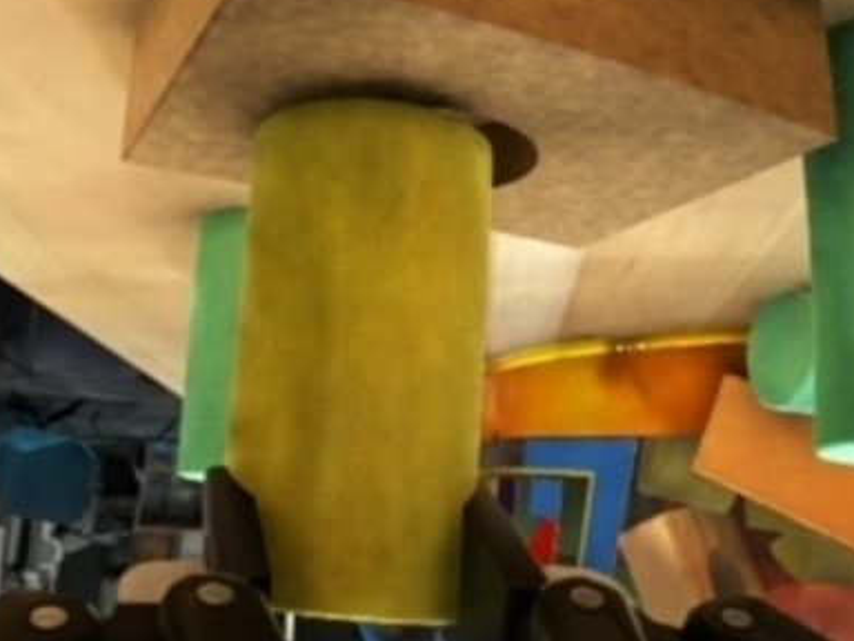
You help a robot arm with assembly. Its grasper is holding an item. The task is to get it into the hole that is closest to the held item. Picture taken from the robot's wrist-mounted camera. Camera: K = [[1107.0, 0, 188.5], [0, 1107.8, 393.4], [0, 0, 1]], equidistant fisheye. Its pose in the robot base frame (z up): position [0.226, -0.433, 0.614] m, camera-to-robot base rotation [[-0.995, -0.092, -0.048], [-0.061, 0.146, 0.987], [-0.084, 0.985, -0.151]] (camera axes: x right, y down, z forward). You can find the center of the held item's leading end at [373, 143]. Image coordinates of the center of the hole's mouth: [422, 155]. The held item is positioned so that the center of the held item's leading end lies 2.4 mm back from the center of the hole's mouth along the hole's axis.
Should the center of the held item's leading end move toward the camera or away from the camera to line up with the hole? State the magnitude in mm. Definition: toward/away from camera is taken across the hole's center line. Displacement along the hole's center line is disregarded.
away, 10.3 mm

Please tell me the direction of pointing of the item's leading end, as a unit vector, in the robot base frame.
[-0.01, -0.02, -1.00]

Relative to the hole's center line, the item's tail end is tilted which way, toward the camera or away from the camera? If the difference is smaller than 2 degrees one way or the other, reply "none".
none

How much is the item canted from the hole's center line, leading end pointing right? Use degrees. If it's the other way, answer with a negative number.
1

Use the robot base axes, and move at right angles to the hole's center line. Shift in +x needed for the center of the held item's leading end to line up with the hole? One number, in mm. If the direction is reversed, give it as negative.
-10.3

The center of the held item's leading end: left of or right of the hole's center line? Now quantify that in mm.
left, 8.1 mm

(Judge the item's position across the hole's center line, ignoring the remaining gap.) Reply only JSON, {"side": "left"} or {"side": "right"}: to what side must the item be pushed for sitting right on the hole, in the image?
{"side": "right"}

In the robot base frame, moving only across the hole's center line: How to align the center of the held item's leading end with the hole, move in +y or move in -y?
+y

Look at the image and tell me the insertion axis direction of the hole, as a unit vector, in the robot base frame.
[0.00, 0.00, -1.00]

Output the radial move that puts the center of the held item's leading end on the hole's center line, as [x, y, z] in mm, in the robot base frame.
[-10.3, 8.2, 0.0]
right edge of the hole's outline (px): [538, 161]
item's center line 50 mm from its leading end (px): [351, 455]
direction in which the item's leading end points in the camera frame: [0.10, -0.99, 0.13]
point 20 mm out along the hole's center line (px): [419, 268]
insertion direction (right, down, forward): [0.08, -0.99, 0.15]
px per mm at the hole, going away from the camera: 2.2
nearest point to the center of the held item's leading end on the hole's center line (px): [422, 168]
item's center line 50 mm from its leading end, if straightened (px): [357, 454]
